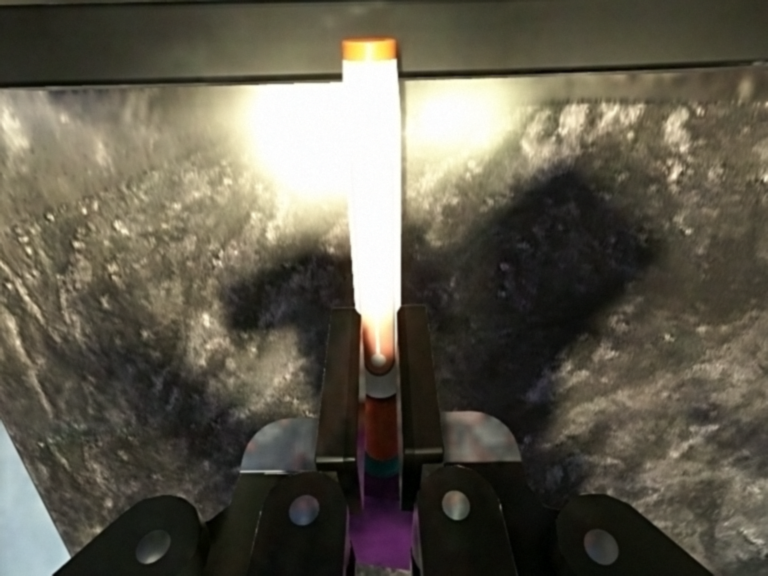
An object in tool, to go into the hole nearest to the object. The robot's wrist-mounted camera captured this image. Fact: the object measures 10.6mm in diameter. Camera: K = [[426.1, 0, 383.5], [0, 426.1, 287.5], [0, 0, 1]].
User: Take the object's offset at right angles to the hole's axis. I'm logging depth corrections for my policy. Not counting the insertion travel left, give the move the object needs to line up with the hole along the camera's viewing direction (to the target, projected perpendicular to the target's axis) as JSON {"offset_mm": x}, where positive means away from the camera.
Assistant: {"offset_mm": -2}
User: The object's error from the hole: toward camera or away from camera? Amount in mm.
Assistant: Away from camera, 2 mm.
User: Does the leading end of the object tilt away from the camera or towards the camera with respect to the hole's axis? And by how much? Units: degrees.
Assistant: 0°
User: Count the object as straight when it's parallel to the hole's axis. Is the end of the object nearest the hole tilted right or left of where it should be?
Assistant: right
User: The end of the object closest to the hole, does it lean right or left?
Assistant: It leans right.
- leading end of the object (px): (382, 445)
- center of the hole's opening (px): (380, 454)
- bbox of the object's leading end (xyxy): [364, 430, 401, 461]
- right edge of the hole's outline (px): (401, 461)
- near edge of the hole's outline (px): (375, 473)
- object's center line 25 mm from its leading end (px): (380, 379)
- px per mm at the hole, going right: 3.6
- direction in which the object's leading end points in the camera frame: [0.02, 0.84, 0.54]
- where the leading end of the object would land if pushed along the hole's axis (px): (381, 449)
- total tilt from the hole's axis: 11°
